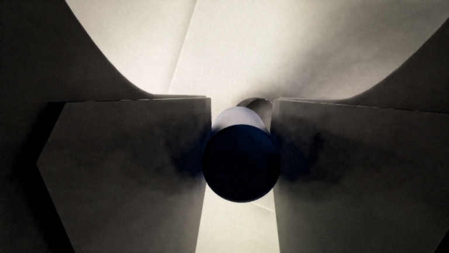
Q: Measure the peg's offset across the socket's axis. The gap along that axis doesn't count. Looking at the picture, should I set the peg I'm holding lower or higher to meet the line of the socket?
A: higher
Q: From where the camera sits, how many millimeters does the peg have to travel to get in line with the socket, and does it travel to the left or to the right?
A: 4.4 mm, to the right
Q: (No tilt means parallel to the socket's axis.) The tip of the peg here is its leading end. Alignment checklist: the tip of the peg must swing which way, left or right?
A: right
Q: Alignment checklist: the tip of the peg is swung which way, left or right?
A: left
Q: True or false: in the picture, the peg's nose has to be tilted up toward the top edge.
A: False
